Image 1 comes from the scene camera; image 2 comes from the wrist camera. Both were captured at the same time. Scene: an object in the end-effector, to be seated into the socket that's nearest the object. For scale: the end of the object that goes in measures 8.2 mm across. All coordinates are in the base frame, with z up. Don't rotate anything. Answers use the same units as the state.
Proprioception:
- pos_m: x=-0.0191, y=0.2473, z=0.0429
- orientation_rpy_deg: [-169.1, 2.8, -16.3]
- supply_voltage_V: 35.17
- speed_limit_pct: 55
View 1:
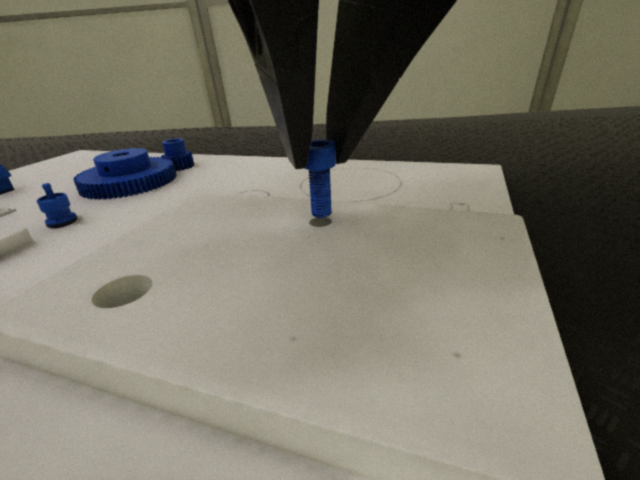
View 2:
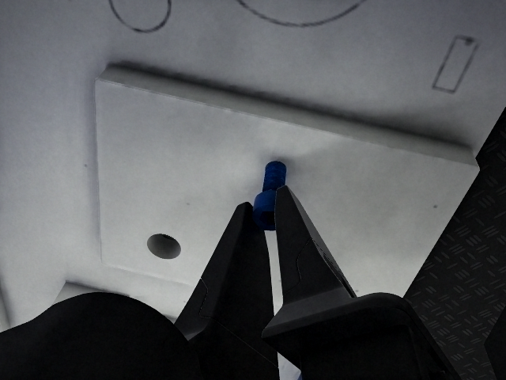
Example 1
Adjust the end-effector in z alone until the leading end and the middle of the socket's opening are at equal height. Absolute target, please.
x=-0.0191, y=0.2473, z=0.0402

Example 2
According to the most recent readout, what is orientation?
[-169.1, 2.8, -16.3]
